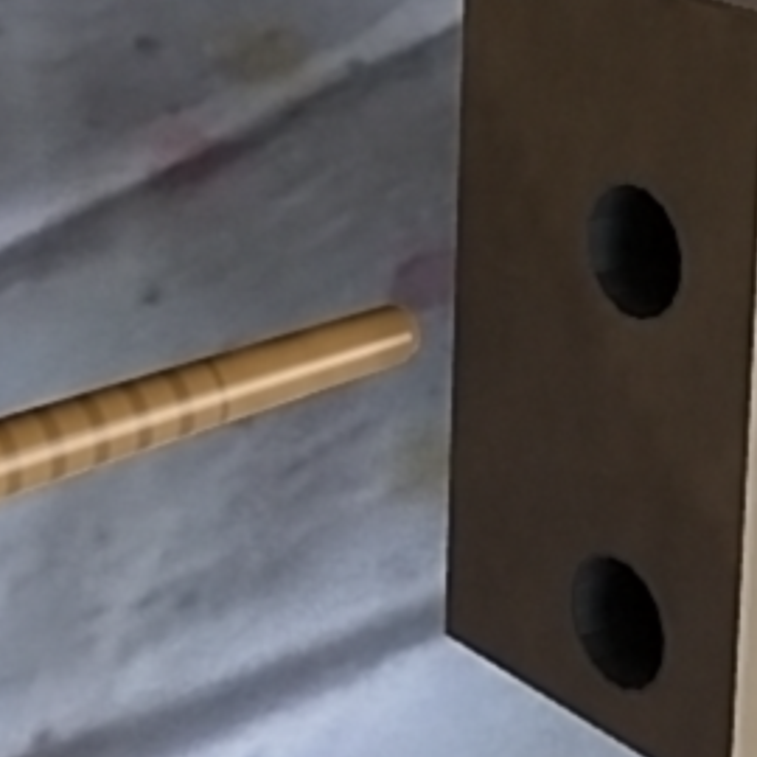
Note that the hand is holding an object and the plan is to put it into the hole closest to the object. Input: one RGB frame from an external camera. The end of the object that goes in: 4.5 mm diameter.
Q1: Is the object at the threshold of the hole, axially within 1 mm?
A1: No

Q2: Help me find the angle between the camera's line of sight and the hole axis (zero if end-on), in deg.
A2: 49

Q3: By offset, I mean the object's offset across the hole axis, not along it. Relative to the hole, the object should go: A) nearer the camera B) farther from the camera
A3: A

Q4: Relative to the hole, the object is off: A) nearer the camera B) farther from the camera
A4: B

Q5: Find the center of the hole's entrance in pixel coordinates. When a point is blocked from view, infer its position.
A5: (633, 251)

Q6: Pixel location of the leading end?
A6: (413, 326)

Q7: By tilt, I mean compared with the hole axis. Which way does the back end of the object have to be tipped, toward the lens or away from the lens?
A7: Toward the lens

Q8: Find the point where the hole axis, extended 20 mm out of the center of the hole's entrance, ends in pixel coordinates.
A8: (378, 307)

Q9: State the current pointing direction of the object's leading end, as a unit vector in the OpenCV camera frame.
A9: [0.86, -0.18, 0.48]

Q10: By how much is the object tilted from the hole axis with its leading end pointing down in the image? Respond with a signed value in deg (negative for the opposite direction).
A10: -4

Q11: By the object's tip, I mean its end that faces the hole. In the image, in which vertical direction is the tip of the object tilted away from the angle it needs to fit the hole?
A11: Up

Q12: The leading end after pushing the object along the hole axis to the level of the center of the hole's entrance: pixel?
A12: (590, 286)
